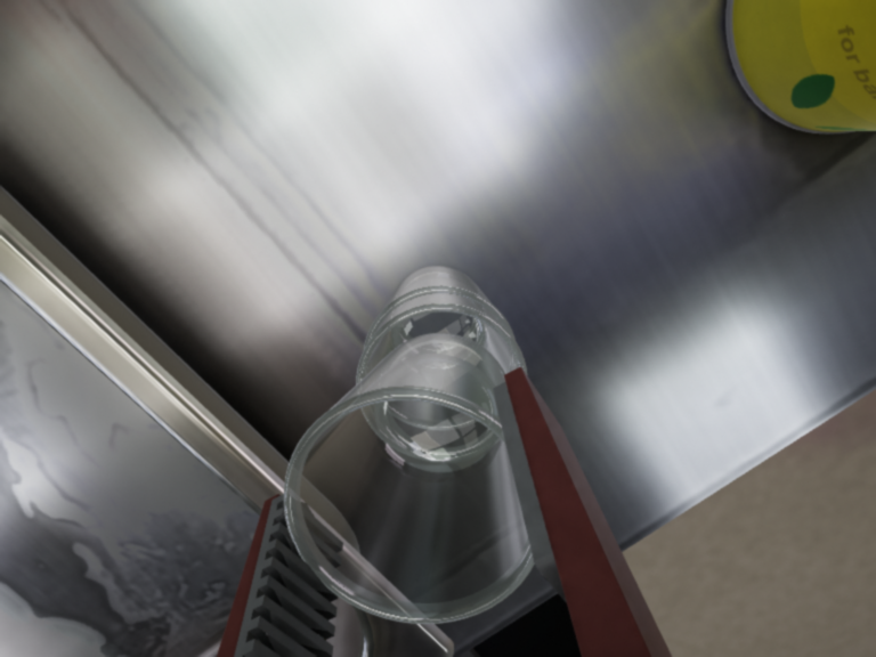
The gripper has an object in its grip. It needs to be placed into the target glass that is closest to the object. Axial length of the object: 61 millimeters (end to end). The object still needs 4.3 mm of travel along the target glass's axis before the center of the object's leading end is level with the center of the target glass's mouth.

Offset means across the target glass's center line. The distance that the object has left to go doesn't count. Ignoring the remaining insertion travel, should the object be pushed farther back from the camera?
No.

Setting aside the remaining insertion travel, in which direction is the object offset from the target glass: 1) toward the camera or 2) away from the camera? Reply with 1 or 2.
2

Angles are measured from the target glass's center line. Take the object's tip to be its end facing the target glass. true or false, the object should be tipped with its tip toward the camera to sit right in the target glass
true

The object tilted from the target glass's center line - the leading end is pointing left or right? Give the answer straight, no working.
Right

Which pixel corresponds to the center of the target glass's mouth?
[442, 387]

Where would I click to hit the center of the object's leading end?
[442, 396]

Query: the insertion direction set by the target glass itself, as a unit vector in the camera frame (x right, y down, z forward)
[-0.02, -0.32, 0.95]

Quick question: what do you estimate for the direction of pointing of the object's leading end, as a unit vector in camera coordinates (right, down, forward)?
[0.11, -0.28, 0.95]

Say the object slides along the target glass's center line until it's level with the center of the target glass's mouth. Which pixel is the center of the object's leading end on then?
[441, 390]

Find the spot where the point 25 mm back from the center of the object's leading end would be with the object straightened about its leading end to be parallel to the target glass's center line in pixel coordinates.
[445, 439]
